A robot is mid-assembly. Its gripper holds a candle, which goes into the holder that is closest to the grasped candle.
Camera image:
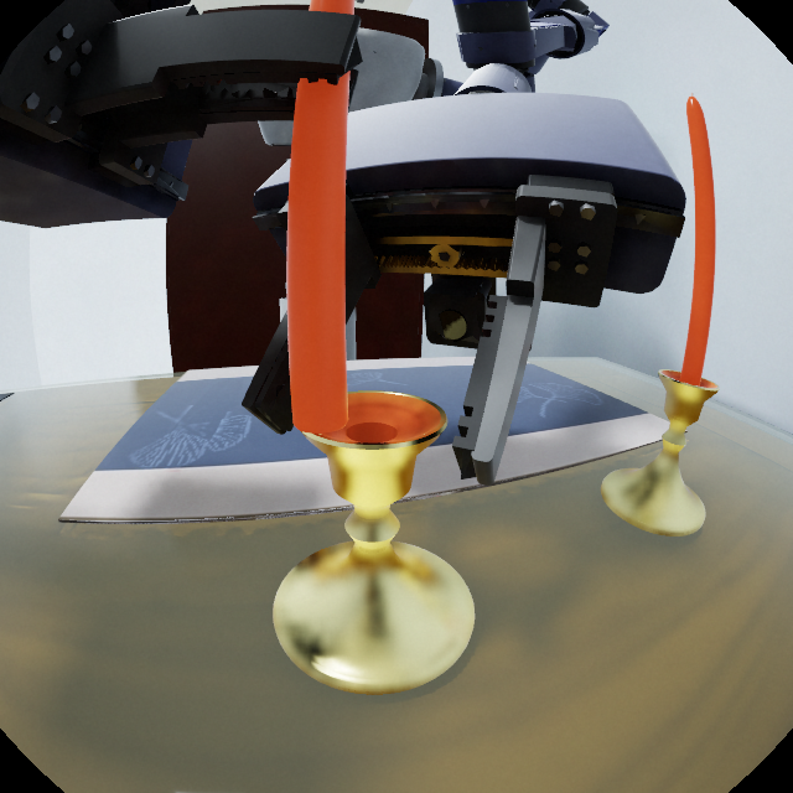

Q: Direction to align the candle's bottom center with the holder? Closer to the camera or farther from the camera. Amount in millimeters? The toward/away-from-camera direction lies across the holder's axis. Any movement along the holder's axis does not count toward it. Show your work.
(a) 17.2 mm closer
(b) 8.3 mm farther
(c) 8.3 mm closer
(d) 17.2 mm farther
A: Bottom at [320, 425], holder at [371, 412]
Gap along the axis ≈ 0.5 mm
Pushed straight in, it lands at [321, 427]
Its miss has a component of 14.0 px closer to the camera
Scale that way ≈ 1.69 px/mm
Offset = 14.0 / 1.69 = 8.3 mm
Answer: b
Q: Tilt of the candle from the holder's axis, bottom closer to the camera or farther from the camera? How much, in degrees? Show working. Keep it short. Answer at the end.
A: If it were straight, the candle would be seen about 67° from end-on
It's seen about 72° from end-on
Its back end leans 72 - 67 = 5° farther from the camera, so its bottom points closer to the camera
Answer: 5° closer
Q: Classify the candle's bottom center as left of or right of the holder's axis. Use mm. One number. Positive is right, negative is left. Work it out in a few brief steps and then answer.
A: Bottom at [320, 425], holder at [371, 412]
Gap along the axis ≈ 0.5 mm
Pushed straight in, it lands at [321, 427]
Its miss has a component of 51.2 px left
Scale that way ≈ 4.54 px/mm
Offset = 51.2 / 4.54 = 11.3 mm
Answer: -11.3
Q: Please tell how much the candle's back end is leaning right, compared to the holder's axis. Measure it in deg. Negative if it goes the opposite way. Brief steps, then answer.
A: Bottom at [320, 425]
50 mm back along its center line: [317, 182]
If it were straight, that would be at [320, 175]
The difference has a component of 4.4 px left
At about 5.11 px/mm, that's 4.4 / 5.11 = 0.9 mm
Its back end leans asin(0.9 / 50) = 1° that way, so its bottom points right
Answer: -1
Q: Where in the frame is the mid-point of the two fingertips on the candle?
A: [348, 71]
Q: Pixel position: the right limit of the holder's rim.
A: [436, 410]
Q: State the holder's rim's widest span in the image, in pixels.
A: 132
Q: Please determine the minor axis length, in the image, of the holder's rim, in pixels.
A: 48
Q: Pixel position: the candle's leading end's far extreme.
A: [322, 416]
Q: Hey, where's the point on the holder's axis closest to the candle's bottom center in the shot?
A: [371, 410]
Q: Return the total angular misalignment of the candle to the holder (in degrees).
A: 5
